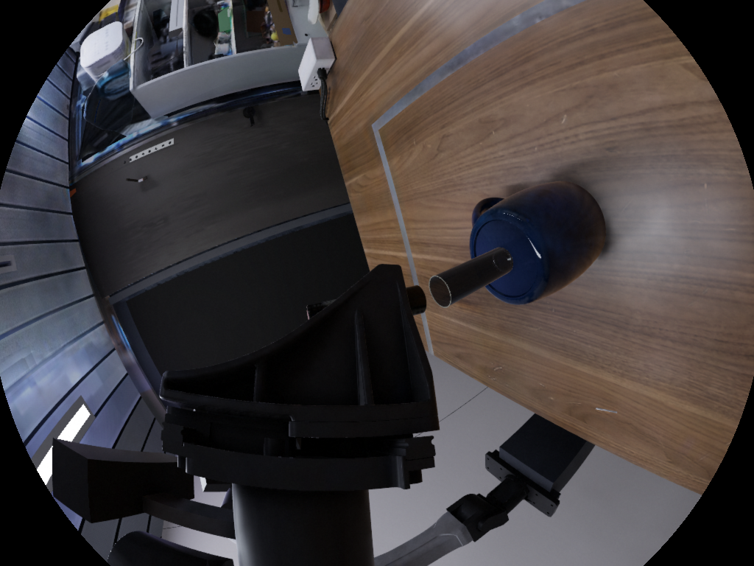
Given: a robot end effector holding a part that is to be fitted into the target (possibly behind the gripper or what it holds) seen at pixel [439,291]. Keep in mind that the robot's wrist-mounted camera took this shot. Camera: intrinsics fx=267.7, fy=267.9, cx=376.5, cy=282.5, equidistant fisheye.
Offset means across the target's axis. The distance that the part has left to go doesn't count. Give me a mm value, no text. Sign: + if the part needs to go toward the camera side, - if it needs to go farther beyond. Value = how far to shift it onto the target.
6.5

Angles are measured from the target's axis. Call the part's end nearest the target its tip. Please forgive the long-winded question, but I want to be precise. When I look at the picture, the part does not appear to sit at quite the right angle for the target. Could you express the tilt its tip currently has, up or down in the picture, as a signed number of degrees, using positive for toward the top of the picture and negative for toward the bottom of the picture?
-11°

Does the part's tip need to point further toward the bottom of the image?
No
